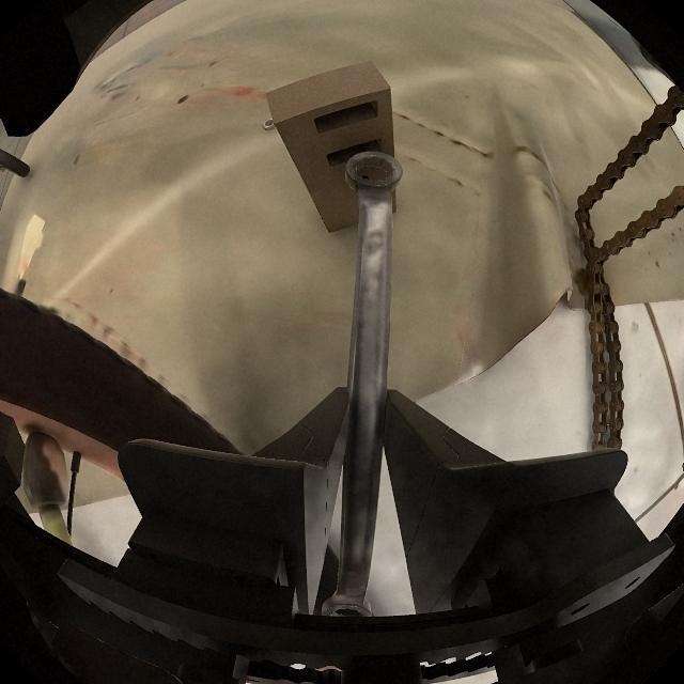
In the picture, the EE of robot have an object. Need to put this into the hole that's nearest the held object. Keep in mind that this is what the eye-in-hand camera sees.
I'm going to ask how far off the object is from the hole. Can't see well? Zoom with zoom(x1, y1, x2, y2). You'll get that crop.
zoom(220, 50, 550, 380)
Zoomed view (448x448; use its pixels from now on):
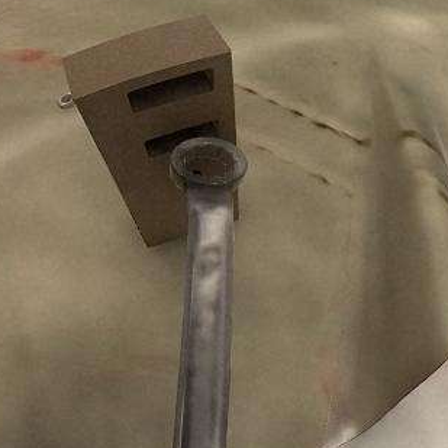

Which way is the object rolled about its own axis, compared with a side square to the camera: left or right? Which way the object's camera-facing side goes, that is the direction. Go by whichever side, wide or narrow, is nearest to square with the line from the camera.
Right

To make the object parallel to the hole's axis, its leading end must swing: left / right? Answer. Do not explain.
Left

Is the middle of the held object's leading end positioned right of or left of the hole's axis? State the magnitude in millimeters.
6.8 mm right

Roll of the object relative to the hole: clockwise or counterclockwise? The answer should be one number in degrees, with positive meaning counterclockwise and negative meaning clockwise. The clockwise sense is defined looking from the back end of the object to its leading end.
-8

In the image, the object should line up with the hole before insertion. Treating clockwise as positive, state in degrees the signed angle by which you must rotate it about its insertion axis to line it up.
-8°
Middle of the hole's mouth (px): [183, 138]
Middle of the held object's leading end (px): [208, 143]
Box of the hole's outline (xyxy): [143, 119, 220, 158]
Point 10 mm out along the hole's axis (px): [192, 159]
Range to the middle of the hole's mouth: 14.8 cm
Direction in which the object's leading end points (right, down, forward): [0.06, -1.00, 0.07]
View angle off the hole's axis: 49°
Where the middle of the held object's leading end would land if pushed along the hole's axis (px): [203, 132]
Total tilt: 20°
